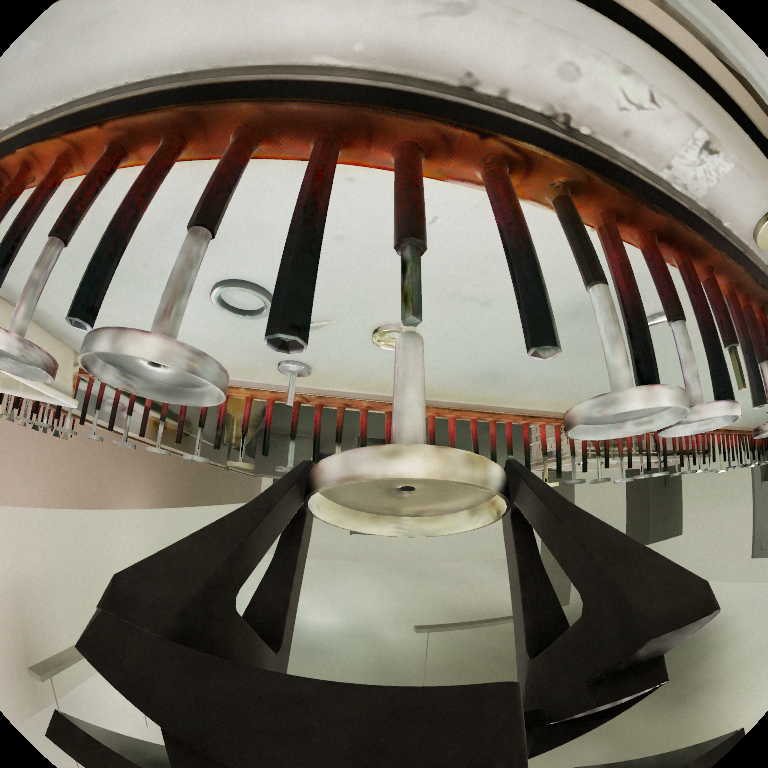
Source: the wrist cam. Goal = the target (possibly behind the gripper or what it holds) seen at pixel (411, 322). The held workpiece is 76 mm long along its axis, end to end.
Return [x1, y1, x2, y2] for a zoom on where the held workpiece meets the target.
[350, 300, 470, 420]
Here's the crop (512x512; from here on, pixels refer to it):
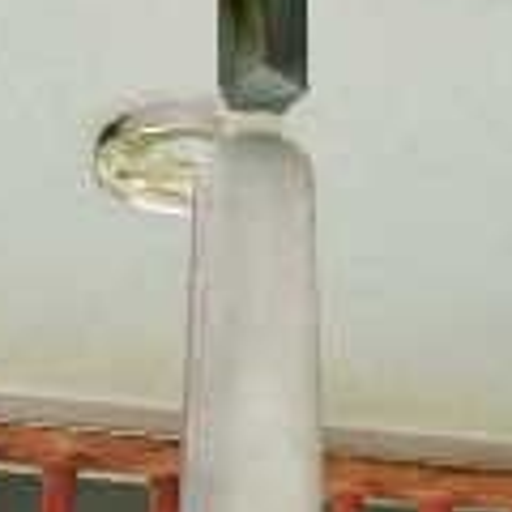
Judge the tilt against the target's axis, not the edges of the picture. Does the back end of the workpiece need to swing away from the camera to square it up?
Yes
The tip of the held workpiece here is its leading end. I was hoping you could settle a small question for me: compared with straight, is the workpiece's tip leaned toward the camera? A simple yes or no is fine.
No
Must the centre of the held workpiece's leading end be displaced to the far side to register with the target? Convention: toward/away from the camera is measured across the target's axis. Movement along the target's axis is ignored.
No
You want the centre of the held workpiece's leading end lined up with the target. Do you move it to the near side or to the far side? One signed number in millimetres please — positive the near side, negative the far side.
9.0
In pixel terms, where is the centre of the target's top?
(262, 97)
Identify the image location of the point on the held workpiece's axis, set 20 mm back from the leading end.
(252, 327)
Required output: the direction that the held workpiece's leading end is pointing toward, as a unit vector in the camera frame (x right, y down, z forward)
[0.05, -0.79, 0.61]
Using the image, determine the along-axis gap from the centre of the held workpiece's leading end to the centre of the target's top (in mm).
4.1
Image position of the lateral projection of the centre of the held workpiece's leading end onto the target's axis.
(261, 134)
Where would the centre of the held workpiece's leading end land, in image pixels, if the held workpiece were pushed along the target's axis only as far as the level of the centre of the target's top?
(254, 139)
